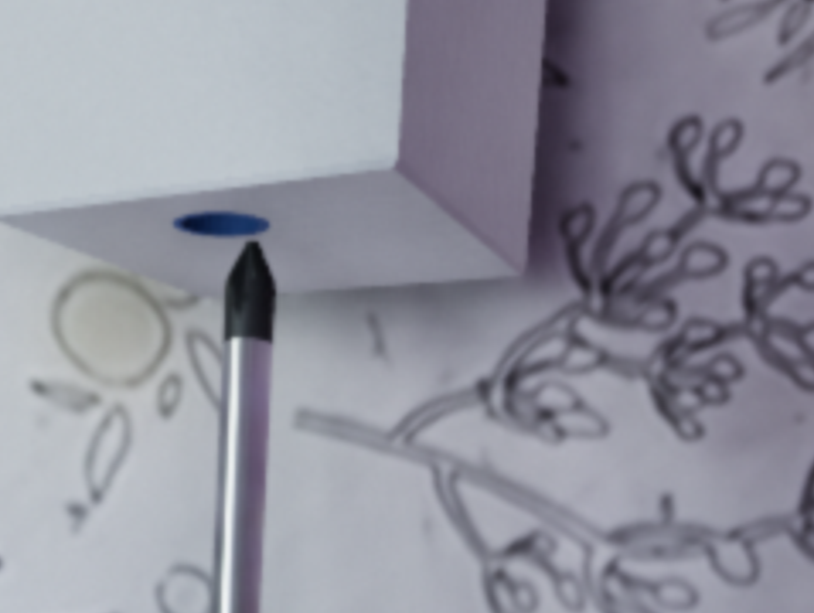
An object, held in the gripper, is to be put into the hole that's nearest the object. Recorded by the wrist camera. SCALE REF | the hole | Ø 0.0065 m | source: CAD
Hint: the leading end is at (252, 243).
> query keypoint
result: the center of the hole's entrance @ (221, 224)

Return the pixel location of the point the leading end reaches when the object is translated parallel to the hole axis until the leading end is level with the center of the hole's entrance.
(253, 211)
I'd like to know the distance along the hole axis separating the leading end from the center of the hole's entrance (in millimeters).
2 mm
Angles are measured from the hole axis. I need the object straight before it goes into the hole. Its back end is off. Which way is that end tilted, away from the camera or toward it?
Toward the camera.
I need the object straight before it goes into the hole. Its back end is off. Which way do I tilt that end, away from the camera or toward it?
Away from the camera.
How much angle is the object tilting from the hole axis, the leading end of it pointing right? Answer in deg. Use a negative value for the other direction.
1
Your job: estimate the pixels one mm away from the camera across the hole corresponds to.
3.1
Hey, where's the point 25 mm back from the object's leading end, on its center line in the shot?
(236, 568)
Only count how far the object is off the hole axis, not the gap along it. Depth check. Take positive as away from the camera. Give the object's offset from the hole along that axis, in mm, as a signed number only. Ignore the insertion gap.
-4
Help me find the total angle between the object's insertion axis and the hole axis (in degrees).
7°
